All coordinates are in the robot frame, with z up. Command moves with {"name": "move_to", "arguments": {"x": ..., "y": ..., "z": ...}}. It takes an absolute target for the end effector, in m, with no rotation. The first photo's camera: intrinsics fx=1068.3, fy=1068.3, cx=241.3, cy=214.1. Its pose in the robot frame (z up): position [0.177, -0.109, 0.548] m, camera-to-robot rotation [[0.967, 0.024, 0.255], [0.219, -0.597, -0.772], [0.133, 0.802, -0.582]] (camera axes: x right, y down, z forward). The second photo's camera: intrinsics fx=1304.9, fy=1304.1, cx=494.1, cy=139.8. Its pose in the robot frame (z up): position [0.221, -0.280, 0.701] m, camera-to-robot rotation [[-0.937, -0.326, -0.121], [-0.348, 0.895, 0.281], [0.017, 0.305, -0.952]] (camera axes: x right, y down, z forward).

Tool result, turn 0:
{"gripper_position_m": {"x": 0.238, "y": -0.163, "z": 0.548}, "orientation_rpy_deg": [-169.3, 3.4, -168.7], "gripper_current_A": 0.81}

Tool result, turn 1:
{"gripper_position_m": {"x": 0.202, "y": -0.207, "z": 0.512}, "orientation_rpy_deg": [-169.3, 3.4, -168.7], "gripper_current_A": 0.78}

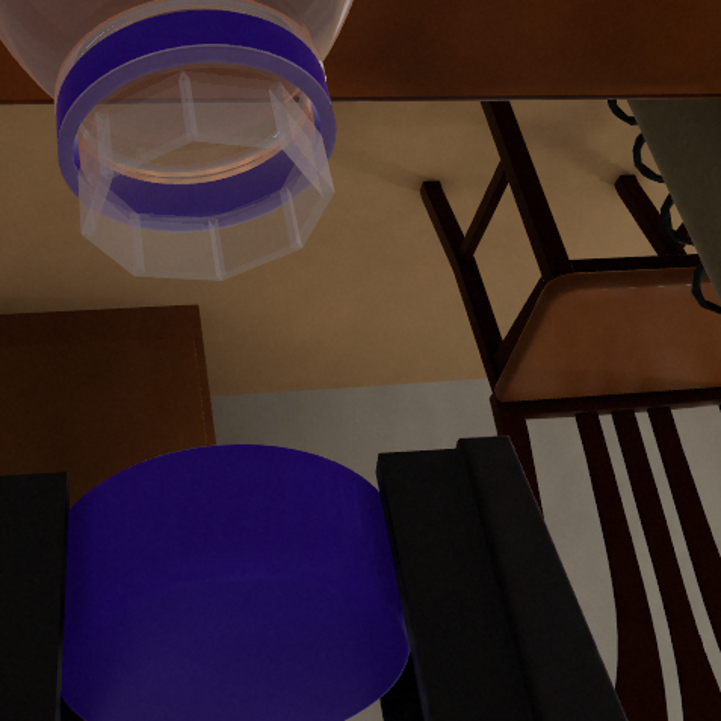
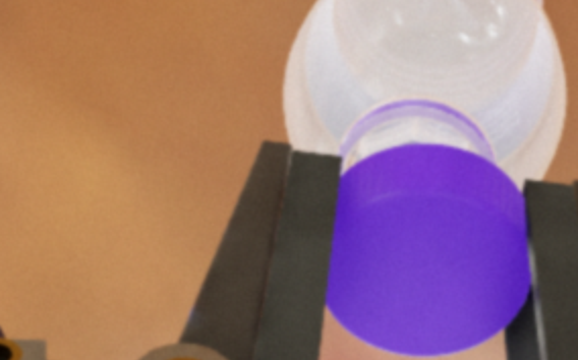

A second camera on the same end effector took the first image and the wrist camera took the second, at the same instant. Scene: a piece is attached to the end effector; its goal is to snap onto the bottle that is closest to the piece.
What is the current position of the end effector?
{"x": 0.202, "y": -0.207, "z": 0.512}
